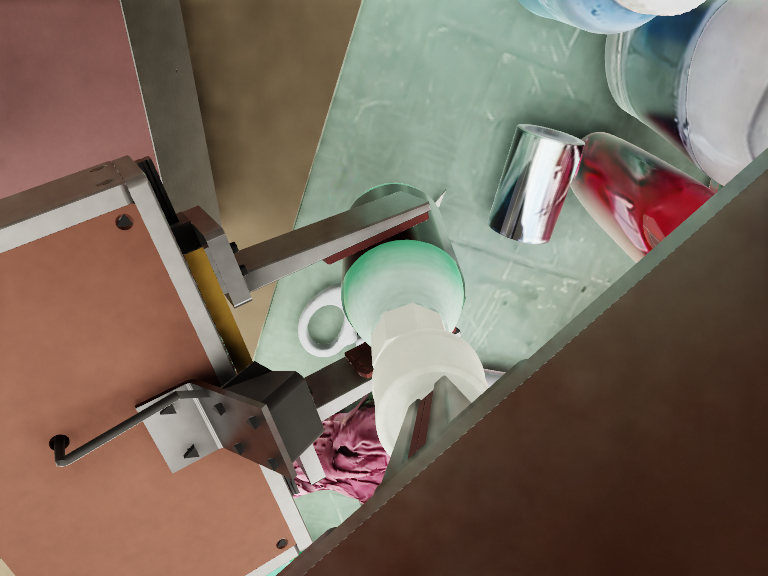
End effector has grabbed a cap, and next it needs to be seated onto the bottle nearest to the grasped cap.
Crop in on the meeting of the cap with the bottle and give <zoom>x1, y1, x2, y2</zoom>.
<zoom>280, 240, 490, 450</zoom>
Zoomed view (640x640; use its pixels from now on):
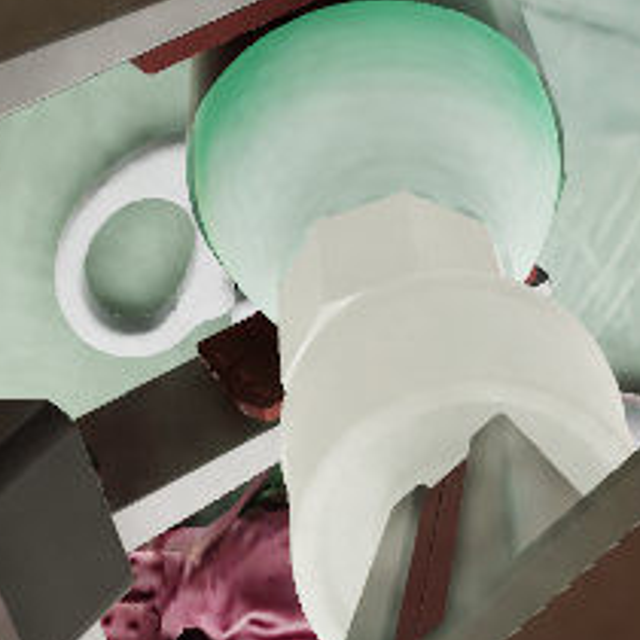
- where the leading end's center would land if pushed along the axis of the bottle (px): (432, 332)
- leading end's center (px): (449, 426)
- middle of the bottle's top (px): (410, 384)
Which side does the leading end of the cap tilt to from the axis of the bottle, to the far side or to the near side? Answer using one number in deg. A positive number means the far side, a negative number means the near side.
13
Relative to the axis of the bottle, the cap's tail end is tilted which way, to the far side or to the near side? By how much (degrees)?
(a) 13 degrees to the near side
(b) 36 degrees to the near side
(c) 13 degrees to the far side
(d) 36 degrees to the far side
a
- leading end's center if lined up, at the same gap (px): (425, 480)
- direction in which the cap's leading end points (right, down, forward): [-0.02, -0.24, 0.97]
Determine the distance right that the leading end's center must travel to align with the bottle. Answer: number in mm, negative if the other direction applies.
-3.1
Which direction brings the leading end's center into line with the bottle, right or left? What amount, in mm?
left, 3.1 mm
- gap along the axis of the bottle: 15.7 mm
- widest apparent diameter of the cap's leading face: 339 px
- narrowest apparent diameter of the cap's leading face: 314 px
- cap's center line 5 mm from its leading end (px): (454, 447)
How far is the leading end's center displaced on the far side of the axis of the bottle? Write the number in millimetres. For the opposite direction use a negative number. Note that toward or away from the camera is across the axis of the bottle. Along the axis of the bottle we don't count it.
-5.7
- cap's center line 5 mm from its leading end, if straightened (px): (455, 459)
